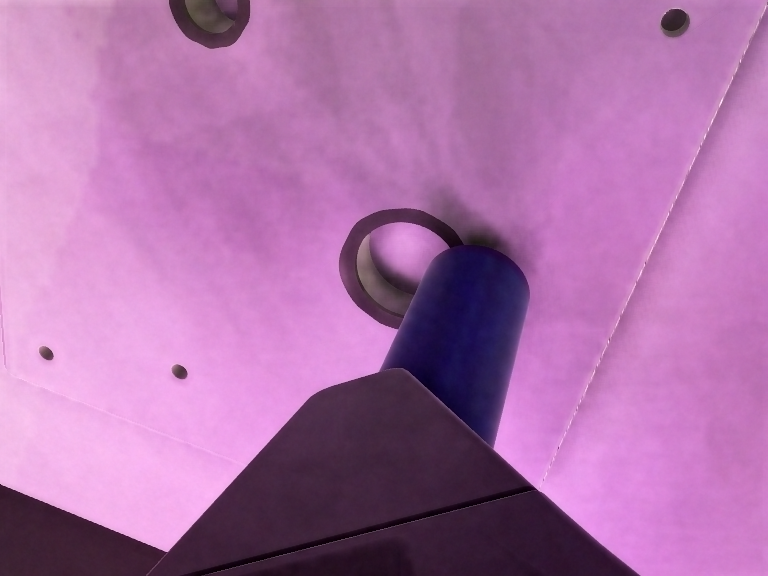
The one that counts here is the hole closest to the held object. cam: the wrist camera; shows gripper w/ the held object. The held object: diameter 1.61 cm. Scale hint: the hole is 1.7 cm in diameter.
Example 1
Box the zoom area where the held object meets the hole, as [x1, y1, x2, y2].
[220, 50, 670, 500]
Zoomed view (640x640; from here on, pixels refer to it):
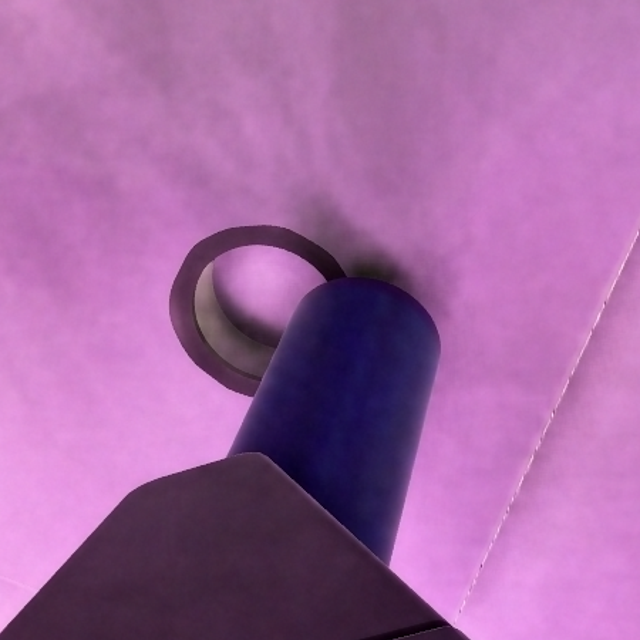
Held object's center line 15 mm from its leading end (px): [333, 428]
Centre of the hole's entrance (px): [265, 316]
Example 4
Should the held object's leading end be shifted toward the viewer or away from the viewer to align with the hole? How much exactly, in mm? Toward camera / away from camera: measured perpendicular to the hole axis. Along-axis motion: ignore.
4.8 mm away
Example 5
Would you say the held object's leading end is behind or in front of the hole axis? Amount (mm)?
4.8 mm in front
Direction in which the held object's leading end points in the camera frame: [0.29, -0.55, 0.78]
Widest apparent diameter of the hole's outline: 153 px
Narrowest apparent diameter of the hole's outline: 132 px
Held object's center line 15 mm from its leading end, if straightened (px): [337, 416]
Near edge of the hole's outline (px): [292, 252]
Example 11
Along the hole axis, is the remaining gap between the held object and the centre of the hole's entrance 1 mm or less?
No
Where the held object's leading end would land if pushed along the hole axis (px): [371, 322]
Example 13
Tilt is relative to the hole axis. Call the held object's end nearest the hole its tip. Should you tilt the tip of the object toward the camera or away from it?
away
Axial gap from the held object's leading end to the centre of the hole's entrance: 4.2 mm
